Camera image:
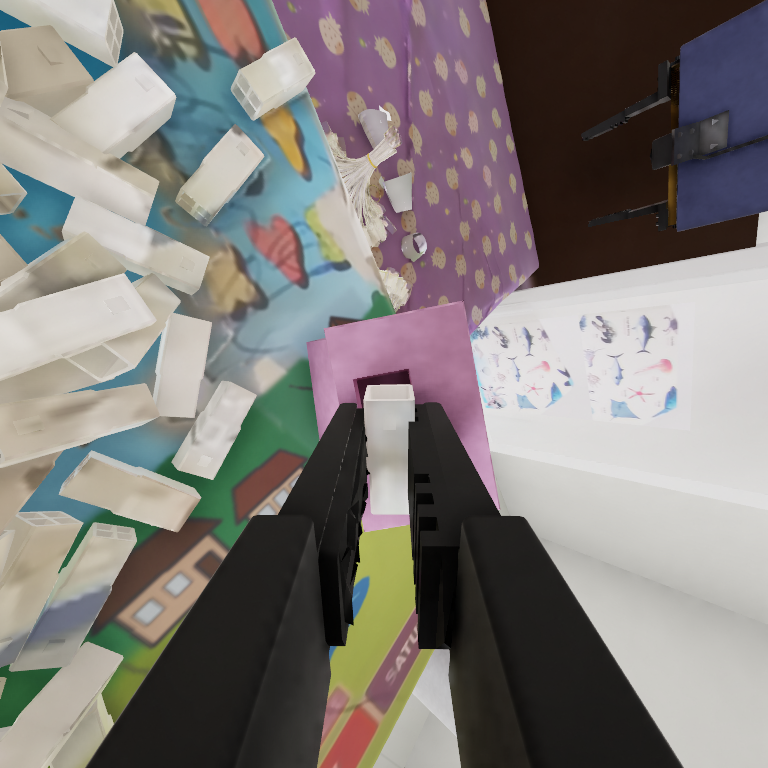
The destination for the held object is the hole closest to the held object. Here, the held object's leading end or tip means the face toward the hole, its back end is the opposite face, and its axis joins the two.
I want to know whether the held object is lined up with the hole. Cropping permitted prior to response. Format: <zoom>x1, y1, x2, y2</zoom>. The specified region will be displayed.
<zoom>260, 340, 490, 570</zoom>
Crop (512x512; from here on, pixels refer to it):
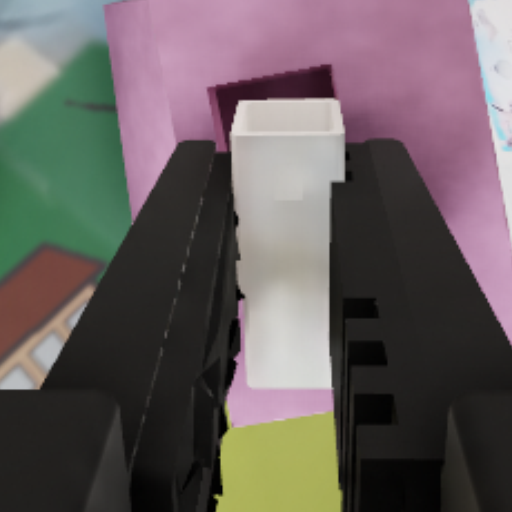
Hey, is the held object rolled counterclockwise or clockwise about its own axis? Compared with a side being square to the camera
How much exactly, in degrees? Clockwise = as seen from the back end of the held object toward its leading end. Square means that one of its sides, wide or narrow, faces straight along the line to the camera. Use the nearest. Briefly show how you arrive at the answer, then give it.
Across its leading end, its midline runs from [244, 220] to [337, 219]
Square to the camera, that would run from [244, 219] to [337, 221]
So it's rolled about 2° counterclockwise
Answer: 2 degrees counterclockwise
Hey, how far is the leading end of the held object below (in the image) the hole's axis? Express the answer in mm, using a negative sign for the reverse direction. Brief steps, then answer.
Leading end at [290, 220], hole at [294, 212]
Gap along the axis ≈ 3.5 mm
Pushed straight in, it lands at [291, 212]
Its miss has a component of 0.2 px down in the image
Scale that way ≈ 9.2 px/mm
Offset = 0.2 / 9.2 = 0.0 mm
Answer: 0.0
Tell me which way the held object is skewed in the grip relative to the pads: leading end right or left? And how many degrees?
0 degrees
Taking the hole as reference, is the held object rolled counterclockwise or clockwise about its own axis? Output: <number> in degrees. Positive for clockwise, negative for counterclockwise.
+10
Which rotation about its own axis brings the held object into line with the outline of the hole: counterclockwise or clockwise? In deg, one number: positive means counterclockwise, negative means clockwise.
+10
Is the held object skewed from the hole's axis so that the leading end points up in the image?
yes
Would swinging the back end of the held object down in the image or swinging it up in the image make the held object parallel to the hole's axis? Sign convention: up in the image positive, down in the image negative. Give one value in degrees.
+15
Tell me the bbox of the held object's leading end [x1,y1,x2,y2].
[238, 98, 338, 328]
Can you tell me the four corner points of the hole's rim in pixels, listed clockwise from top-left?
[206, 87], [331, 63], [382, 336], [259, 357]
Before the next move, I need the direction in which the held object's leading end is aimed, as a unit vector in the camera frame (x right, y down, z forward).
[0.03, -0.31, 0.95]
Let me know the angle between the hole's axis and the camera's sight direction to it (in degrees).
13
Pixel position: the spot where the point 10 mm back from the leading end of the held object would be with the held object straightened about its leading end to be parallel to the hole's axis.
[288, 246]
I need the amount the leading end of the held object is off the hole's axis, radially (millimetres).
0.4
